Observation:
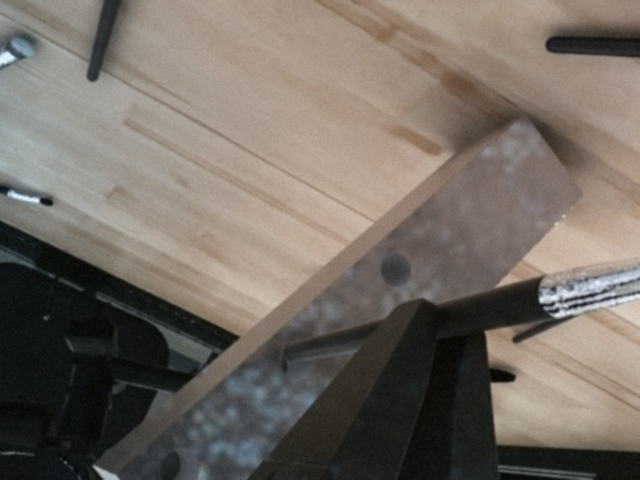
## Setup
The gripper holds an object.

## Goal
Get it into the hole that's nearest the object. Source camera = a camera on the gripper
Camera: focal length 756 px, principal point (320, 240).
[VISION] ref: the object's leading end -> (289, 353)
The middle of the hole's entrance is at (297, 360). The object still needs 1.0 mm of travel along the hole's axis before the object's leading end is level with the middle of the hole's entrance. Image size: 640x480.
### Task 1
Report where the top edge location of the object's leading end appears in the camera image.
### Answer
(287, 344)
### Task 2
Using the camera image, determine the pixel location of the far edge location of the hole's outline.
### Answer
(314, 357)
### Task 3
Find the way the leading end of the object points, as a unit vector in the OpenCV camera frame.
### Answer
[-0.39, 0.21, 0.90]
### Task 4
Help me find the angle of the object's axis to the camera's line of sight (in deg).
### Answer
21
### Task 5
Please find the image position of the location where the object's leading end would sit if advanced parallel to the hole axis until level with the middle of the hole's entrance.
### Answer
(287, 353)
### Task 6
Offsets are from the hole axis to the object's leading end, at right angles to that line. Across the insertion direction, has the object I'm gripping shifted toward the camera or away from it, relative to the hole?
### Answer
It has shifted toward the camera.
